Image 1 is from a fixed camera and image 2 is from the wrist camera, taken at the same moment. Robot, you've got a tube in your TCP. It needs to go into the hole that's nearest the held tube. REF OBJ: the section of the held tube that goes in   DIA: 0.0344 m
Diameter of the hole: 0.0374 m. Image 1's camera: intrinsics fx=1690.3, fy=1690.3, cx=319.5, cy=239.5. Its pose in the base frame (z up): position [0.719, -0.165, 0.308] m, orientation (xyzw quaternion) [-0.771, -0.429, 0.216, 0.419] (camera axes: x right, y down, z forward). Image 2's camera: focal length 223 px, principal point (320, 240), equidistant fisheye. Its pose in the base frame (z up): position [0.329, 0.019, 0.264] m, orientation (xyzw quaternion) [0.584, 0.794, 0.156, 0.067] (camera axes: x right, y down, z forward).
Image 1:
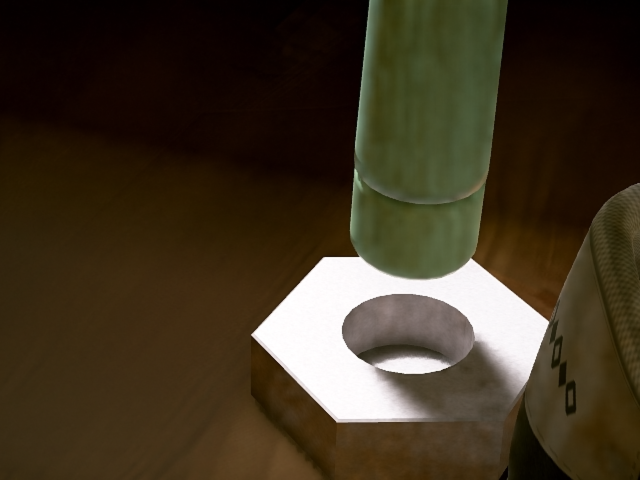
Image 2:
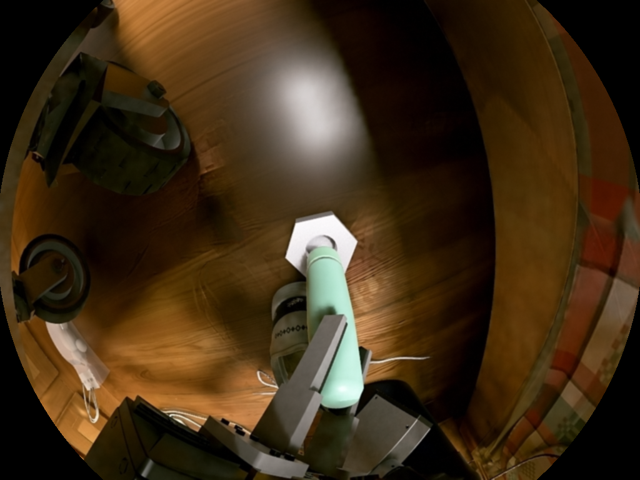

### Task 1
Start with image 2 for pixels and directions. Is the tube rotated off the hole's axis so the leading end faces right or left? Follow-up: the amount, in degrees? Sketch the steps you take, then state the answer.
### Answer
Leading end at (323, 260)
50 mm back along its center line: (326, 287)
If it were straight, that would be at (328, 284)
The difference has a component of 2.7 px left
At about 1.18 px/mm, that's 2.7 / 1.18 = 2.3 mm
Its tail end leans asin(2.3 / 50) = 3° that way, so its leading end points right
So: 3° right
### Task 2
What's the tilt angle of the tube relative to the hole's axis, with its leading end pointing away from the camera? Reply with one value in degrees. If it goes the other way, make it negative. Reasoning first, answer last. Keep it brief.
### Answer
Leading end at (323, 260)
50 mm back along its center line: (326, 287)
If it were straight, that would be at (328, 284)
The difference has a component of 2.5 px away from the camera
At about 1.0 px/mm, that's 2.5 / 1.0 = 2.5 mm
Its tail end leans asin(2.5 / 50) = 3° that way, so its leading end points towards the camera
So: -3
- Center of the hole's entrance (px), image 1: (408, 332)
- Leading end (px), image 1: (412, 243)
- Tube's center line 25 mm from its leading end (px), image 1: (420, 168)
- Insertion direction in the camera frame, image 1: [-0.03, 0.83, 0.56]
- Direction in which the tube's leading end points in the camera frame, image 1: [-0.05, 0.79, 0.61]
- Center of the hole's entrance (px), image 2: (321, 250)
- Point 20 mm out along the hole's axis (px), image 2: (322, 256)
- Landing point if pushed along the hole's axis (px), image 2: (321, 249)
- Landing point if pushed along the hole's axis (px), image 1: (406, 332)
